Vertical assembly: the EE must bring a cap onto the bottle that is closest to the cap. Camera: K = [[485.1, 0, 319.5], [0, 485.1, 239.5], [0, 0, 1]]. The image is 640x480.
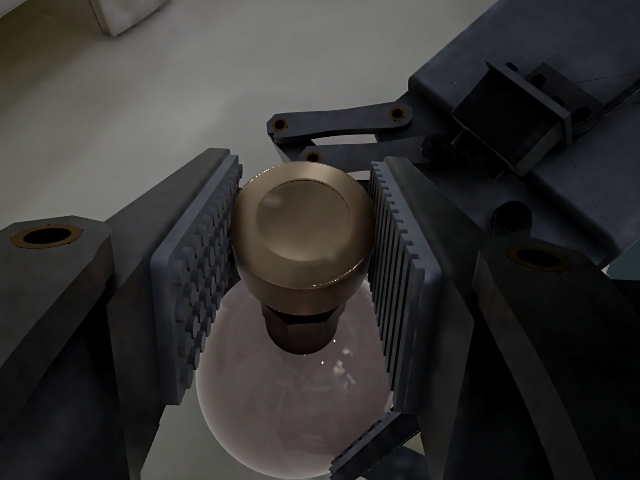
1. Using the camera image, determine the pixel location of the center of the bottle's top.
[303, 282]

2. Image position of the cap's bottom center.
[303, 253]

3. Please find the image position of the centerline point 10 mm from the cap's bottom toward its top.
[303, 230]

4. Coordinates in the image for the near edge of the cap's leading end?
[300, 316]

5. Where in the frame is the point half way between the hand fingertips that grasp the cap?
[304, 207]

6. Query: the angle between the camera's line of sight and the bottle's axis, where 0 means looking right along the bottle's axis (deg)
25

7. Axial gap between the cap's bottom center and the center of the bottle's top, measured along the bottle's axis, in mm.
20.1 mm

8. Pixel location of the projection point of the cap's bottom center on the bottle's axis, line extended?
[305, 244]

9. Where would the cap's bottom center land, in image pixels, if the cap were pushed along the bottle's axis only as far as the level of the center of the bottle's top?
[301, 290]
